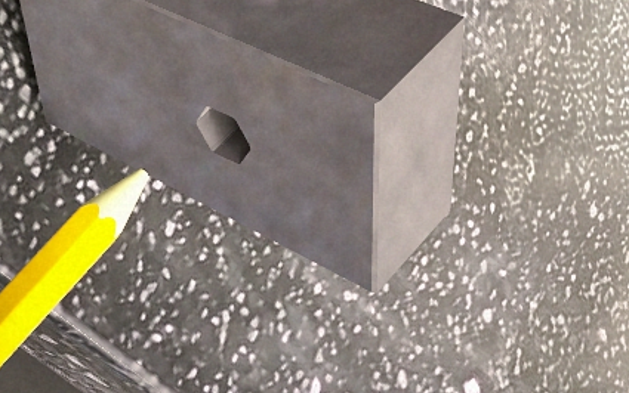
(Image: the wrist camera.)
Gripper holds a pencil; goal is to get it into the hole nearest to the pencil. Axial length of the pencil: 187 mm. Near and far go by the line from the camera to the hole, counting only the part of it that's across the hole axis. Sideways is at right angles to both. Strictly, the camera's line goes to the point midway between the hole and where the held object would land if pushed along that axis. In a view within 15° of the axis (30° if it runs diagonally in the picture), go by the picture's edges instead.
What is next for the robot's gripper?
Tilt the pencil's tail end 5° up in the image and 8° towards the camera, pivoting on its leading end. Shift the pencil 3.9 mm down in the image. Then guide it straight in.
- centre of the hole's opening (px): [223, 135]
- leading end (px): [145, 171]
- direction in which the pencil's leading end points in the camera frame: [0.64, -0.67, 0.37]
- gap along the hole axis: 14.8 mm
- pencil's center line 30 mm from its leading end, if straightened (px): [5, 298]
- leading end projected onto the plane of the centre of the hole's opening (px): [207, 115]
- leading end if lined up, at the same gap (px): [162, 191]
